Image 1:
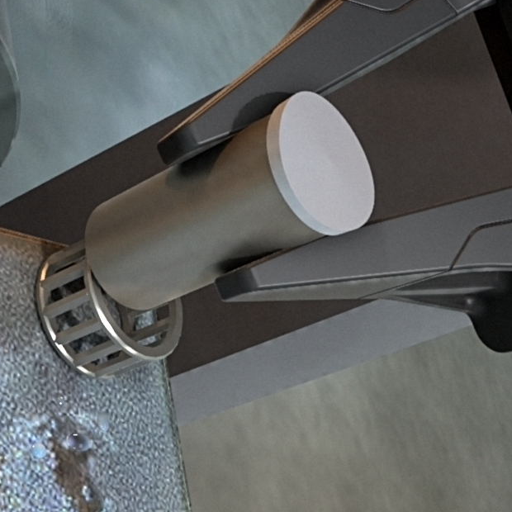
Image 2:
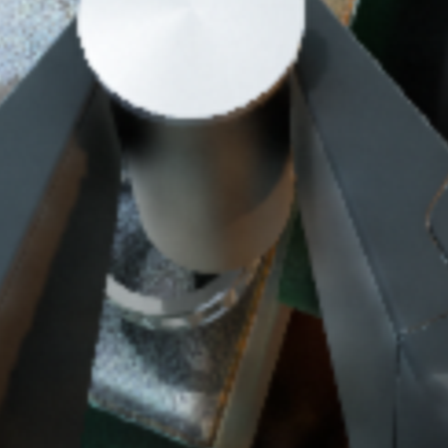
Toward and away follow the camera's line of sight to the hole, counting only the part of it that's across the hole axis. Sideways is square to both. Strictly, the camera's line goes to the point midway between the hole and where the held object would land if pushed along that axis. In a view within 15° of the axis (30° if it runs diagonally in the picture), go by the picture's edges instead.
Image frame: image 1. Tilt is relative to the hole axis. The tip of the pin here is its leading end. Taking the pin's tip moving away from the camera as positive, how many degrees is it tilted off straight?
8.5°

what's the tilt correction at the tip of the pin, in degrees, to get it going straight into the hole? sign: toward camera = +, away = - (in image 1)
+8.5°

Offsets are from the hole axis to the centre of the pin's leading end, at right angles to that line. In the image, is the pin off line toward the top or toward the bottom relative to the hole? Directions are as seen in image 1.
Toward the top

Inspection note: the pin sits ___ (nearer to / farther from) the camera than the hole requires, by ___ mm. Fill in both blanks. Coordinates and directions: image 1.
Nearer to, 1.1 mm
